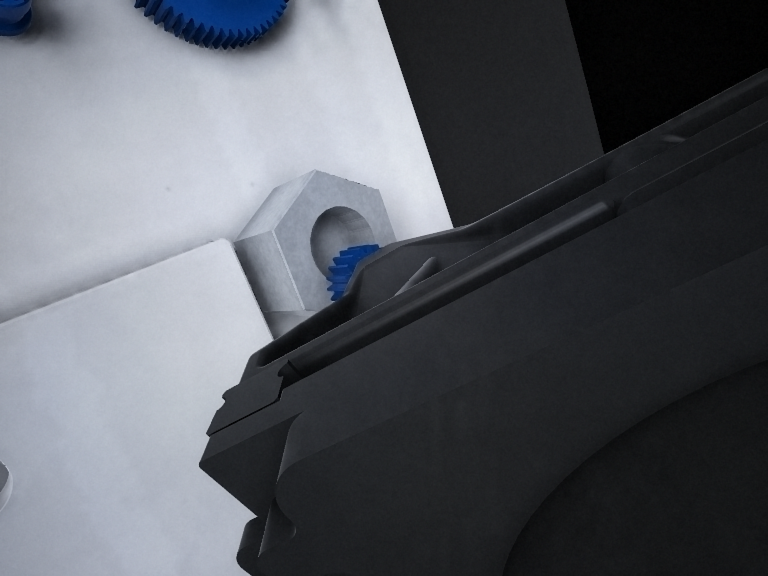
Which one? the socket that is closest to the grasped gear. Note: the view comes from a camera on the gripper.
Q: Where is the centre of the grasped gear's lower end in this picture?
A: (355, 281)

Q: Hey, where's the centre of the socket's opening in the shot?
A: (344, 245)

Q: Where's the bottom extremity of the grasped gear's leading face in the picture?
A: (360, 315)

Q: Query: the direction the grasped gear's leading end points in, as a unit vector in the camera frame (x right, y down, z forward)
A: [-0.62, 0.02, 0.79]

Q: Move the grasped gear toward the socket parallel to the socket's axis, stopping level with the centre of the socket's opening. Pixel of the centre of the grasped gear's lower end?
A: (352, 281)

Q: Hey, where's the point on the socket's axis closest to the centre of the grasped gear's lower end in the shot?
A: (348, 244)

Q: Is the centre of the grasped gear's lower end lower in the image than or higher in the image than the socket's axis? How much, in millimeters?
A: 11.9 mm lower

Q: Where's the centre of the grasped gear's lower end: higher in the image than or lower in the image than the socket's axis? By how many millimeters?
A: 11.9 mm lower
